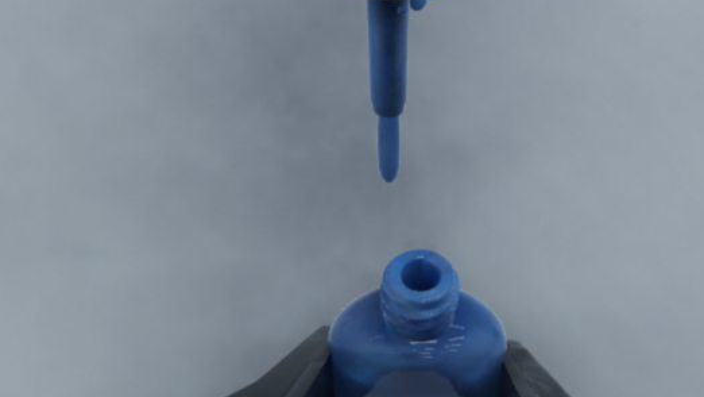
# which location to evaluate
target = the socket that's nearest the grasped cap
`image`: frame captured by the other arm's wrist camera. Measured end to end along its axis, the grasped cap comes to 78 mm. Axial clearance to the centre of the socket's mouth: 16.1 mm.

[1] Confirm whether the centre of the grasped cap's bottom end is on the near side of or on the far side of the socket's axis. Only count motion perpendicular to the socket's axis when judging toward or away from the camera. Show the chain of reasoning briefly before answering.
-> Lower end at (389, 179), socket at (420, 274)
Gap along the axis ≈ 16.1 mm
Pushed straight in, it lands at (388, 249)
Its miss has a component of 23.7 px to the far side
Scale that way ≈ 4.94 px/mm
Offset = 23.7 / 4.94 = 4.8 mm
Answer: far side

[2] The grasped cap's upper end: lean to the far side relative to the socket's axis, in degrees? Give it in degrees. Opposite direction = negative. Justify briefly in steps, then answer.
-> If it were straight, the grasped cap would be seen about 44° from end-on
It's seen about 43° from end-on
Its upper end leans 44 - 43 = 1° to the near side, so its lower end points to the far side
Answer: -1
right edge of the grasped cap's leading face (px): (398, 179)
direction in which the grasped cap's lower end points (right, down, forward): [-0.04, 0.57, 0.82]
